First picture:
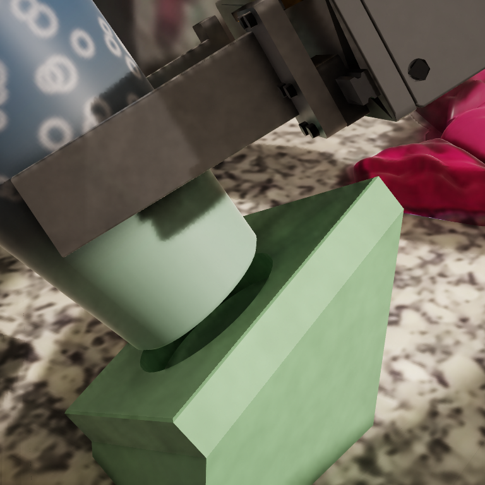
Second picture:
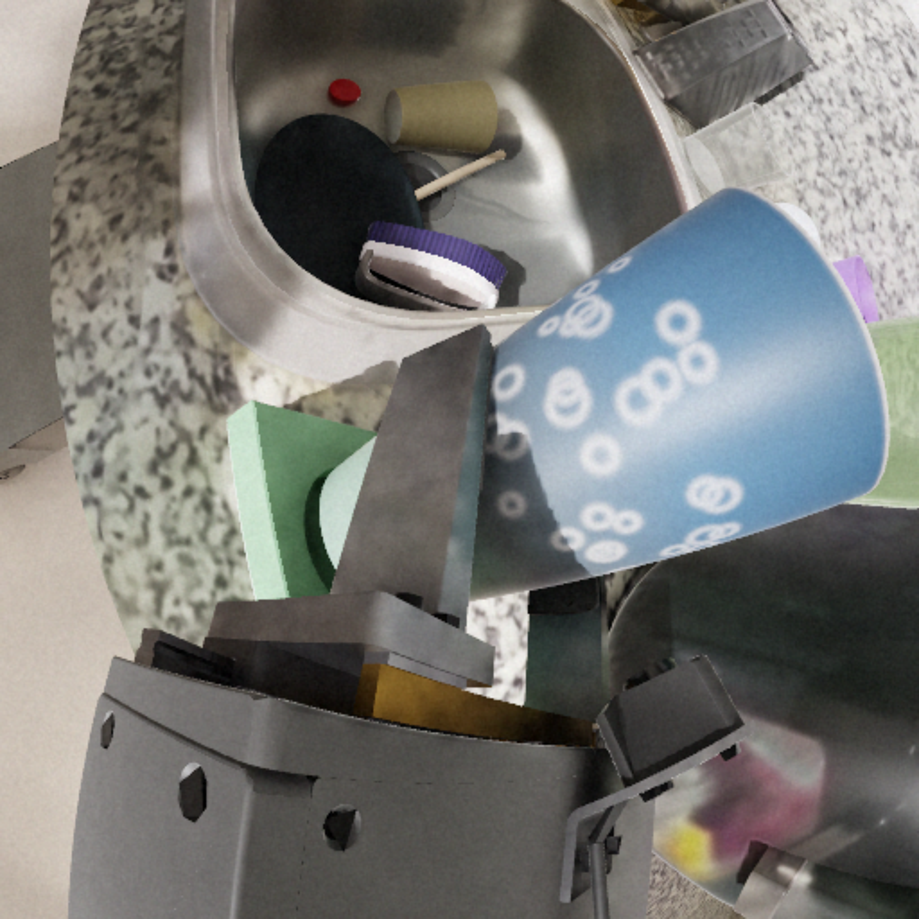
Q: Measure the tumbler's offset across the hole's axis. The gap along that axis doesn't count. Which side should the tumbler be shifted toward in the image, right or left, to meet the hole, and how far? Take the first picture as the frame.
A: Left, 2.0 mm

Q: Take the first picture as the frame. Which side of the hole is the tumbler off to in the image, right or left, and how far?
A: Right, 2.0 mm

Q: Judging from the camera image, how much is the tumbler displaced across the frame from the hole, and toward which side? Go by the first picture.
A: 2.0 mm toward the right

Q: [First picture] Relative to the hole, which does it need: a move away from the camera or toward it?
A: away

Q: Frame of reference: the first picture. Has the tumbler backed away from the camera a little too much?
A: No

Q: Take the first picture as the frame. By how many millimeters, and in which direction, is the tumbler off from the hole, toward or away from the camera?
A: 2.8 mm toward the camera

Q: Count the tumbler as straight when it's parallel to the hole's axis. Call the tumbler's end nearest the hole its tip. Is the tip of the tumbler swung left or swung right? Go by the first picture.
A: It's swung right.
